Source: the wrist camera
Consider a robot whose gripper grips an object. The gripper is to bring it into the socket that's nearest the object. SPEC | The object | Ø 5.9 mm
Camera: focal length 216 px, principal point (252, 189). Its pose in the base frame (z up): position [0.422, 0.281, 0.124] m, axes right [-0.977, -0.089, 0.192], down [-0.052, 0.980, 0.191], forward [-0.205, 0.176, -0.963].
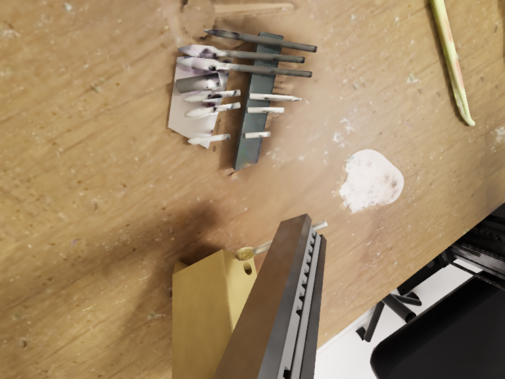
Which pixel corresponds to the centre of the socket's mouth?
(247, 268)

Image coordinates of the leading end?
(237, 256)

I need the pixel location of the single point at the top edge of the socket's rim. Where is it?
(245, 261)

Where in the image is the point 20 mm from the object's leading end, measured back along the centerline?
(271, 242)

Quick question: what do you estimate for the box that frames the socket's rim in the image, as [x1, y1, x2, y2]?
[243, 261, 251, 275]

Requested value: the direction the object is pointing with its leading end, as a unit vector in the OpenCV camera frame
[-0.77, 0.44, 0.46]

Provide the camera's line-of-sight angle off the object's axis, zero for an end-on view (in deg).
51

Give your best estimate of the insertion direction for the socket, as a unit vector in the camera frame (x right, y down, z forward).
[-0.78, 0.48, 0.39]

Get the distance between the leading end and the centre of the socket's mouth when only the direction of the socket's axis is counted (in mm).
1.6

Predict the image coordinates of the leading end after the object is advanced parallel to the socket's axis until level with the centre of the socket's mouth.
(234, 257)

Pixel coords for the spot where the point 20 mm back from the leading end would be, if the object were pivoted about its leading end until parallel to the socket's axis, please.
(271, 240)

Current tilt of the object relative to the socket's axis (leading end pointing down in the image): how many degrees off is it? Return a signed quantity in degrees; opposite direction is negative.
-3

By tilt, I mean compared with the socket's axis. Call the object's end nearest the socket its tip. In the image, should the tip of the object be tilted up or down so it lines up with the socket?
down

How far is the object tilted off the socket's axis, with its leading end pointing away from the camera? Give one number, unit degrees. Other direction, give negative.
4

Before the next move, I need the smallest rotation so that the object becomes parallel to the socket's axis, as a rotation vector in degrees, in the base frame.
[3, -3, 0]

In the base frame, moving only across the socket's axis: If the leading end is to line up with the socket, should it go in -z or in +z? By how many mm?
1.8 mm -z

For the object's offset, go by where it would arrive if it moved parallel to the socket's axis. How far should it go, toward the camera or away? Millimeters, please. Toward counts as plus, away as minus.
-7.2 mm

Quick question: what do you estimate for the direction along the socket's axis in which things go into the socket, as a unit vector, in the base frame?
[0.66, 0.61, -0.43]
